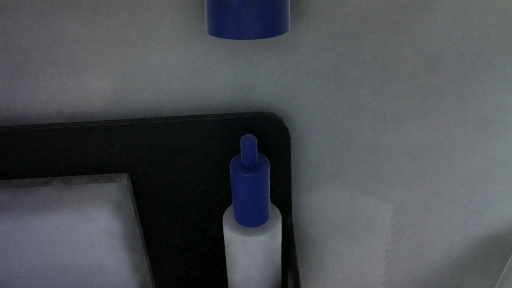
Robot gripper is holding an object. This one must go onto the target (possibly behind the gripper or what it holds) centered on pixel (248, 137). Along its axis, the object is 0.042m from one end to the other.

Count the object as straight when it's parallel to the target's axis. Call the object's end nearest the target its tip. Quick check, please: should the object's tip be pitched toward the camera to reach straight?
No

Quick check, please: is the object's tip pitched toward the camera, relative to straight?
Yes

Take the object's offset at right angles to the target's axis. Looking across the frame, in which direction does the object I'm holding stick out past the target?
To the right.

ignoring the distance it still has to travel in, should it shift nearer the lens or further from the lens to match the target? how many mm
further from the lens, 2.4 mm
